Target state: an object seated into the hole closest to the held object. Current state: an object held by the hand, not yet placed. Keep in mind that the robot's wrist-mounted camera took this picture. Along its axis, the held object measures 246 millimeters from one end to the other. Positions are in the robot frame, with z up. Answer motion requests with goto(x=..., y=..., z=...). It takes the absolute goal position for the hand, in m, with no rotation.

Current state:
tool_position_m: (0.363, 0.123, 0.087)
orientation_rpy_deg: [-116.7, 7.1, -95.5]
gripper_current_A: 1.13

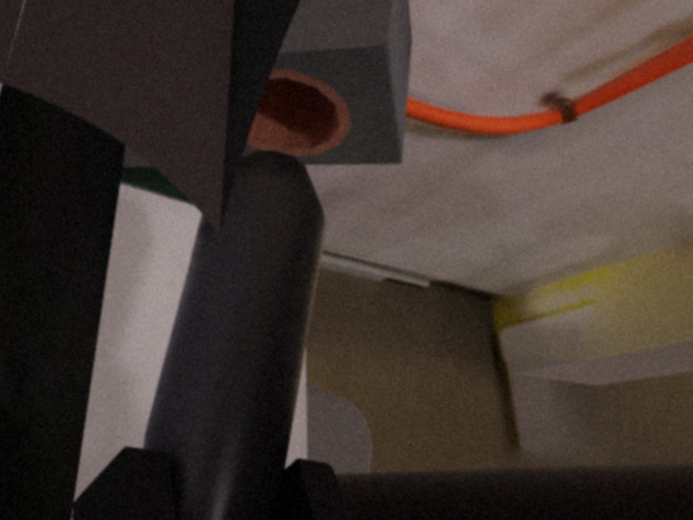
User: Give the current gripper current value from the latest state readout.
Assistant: 1.13 A
